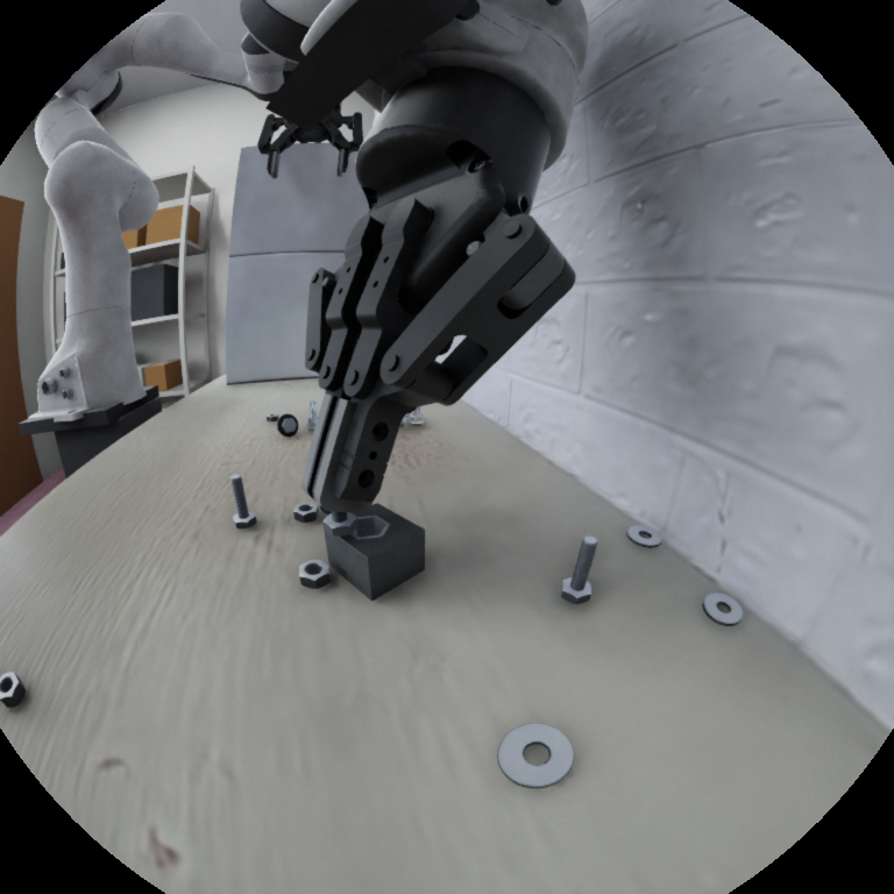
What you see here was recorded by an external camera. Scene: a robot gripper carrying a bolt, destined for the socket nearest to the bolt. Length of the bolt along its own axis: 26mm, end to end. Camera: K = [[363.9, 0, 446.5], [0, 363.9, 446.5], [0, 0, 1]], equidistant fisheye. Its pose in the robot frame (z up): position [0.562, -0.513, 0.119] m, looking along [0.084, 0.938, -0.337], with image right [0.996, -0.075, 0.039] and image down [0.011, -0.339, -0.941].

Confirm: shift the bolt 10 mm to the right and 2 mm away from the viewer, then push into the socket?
Yes. It's already straight, so go ahead.

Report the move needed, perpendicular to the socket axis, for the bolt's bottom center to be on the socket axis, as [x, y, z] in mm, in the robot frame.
[9.4, 4.3, 0.0]

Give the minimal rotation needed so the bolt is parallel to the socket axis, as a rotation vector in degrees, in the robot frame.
[1, 1, 0]

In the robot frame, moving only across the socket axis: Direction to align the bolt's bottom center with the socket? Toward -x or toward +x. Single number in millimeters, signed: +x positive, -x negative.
9

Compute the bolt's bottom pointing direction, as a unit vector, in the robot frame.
[0.02, -0.02, -1.00]

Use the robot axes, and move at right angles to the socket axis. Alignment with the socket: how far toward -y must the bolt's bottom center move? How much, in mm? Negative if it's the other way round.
-4

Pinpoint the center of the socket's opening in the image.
[366, 526]

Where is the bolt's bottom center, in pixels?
[341, 528]

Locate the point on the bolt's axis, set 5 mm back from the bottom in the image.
[339, 516]

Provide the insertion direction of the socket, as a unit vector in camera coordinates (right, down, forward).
[-0.04, 0.94, 0.34]

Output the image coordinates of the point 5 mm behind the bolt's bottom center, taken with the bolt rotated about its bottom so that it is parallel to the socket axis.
[339, 516]
